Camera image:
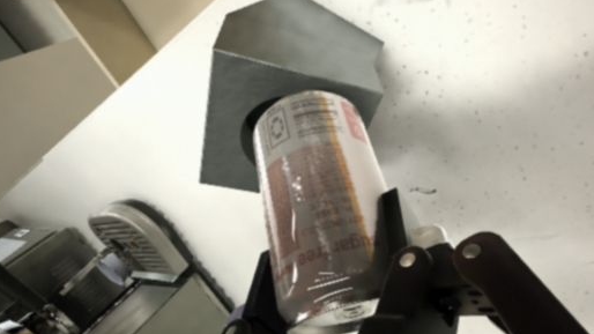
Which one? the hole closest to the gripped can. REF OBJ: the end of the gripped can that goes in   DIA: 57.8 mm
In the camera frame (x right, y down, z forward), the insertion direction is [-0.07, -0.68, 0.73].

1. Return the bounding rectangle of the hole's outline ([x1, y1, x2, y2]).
[240, 95, 340, 178]
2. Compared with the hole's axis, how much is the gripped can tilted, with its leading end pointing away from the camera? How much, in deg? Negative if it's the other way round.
-14
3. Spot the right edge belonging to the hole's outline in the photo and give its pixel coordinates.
[340, 140]
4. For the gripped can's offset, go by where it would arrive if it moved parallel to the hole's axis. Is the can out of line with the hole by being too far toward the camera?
Yes
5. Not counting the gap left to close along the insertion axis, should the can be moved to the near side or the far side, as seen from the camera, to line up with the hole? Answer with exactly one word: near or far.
far
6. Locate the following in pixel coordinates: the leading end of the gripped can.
[305, 122]
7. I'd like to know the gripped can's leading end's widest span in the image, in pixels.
87 px
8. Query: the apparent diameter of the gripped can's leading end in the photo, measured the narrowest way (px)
60 px
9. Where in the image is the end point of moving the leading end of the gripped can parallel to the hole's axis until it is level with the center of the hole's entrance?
[304, 115]
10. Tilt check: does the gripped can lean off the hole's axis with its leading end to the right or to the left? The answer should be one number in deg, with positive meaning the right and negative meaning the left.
-9
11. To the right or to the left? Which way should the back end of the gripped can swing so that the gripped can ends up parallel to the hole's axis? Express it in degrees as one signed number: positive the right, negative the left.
-9
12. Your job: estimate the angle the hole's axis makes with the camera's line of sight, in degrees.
36°
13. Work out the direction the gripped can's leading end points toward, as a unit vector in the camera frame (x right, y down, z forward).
[-0.22, -0.82, 0.52]
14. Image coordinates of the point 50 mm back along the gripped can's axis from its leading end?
[325, 200]
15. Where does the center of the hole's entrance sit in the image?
[291, 141]
